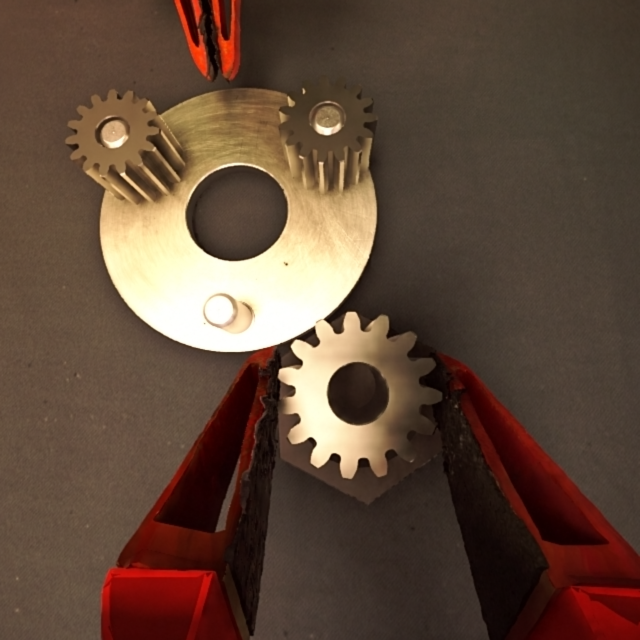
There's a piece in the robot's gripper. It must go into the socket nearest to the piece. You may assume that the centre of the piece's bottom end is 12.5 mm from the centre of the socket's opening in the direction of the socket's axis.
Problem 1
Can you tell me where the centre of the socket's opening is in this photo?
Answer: x=358, y=403

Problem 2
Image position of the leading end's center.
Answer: x=352, y=384

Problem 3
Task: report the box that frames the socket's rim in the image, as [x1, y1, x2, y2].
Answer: [298, 341, 421, 467]

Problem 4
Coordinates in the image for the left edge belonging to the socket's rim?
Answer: x=297, y=403

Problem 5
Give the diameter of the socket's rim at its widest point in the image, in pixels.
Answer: 127 px

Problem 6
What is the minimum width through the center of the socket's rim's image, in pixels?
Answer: 122 px

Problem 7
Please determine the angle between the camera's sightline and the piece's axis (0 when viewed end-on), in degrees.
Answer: 5.7°

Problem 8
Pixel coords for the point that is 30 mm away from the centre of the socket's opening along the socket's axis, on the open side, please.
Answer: x=367, y=413

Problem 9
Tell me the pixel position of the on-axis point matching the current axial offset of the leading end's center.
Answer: x=361, y=406

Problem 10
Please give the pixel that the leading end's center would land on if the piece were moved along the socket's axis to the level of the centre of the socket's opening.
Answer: x=350, y=383

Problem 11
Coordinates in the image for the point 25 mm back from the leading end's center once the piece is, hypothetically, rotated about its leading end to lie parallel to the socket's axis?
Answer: x=357, y=388

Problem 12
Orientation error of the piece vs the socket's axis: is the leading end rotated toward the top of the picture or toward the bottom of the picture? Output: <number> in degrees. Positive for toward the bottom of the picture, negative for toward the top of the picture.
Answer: -2.7

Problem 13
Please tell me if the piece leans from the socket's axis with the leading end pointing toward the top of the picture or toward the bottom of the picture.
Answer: Up

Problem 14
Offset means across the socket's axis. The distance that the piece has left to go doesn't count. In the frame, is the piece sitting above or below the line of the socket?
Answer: Above
